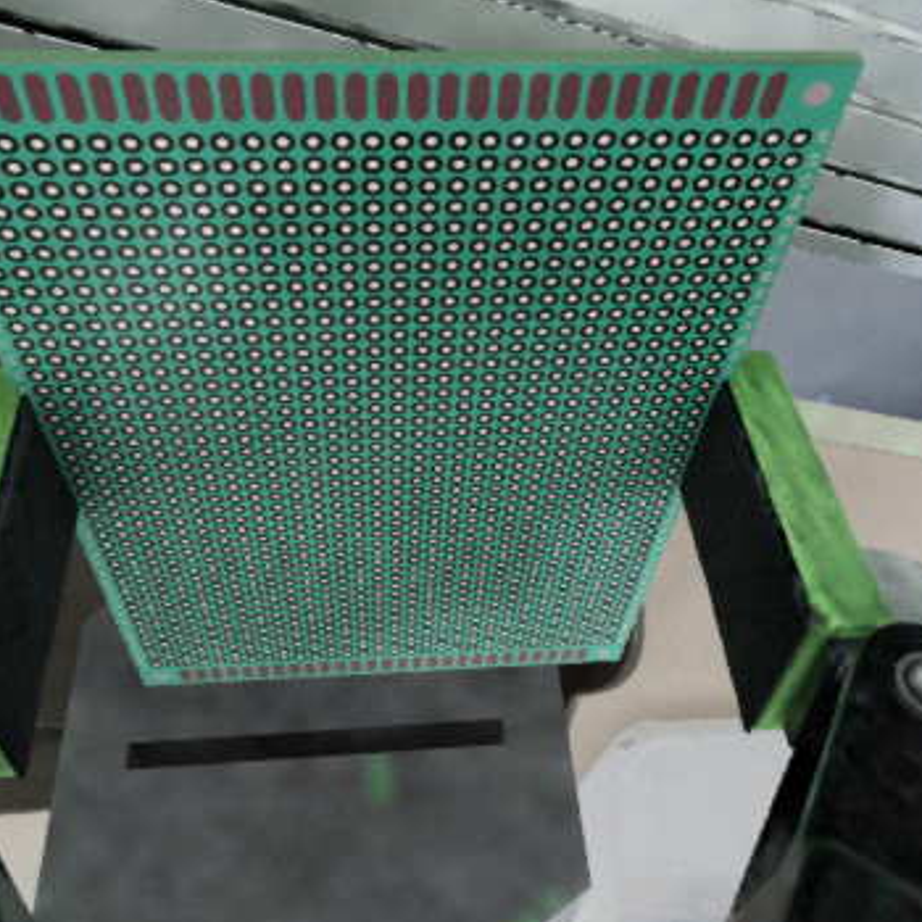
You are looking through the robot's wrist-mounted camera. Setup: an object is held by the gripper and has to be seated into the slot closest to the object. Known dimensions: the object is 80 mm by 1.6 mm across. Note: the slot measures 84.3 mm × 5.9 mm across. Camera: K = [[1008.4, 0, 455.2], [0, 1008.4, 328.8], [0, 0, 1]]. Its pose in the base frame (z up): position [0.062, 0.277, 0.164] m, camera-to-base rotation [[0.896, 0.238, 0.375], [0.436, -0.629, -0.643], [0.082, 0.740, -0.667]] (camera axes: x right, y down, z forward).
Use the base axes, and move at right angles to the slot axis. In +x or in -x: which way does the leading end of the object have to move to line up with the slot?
-x
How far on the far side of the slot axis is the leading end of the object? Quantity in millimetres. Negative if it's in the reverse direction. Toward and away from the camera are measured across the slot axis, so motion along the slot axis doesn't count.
-14
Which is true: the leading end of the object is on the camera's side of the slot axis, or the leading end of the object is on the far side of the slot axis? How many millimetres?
14 mm to the camera's side
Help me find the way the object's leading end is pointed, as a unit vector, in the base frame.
[0.39, -0.92, -0.01]
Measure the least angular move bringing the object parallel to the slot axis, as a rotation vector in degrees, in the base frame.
[-1, 0, 1]
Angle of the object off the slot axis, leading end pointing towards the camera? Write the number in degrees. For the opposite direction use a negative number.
-1
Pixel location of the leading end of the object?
(386, 668)
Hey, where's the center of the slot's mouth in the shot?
(318, 743)
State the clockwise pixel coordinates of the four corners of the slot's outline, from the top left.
(129, 743), (502, 718), (505, 744), (125, 770)
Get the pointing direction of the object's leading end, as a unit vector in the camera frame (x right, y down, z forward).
[-0.05, 0.66, 0.75]
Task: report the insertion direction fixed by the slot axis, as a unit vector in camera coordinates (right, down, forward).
[-0.04, 0.67, 0.74]
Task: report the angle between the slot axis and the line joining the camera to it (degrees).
20
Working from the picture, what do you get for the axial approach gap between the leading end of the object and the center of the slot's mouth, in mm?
67
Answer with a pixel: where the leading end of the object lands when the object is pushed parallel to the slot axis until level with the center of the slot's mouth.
(389, 797)
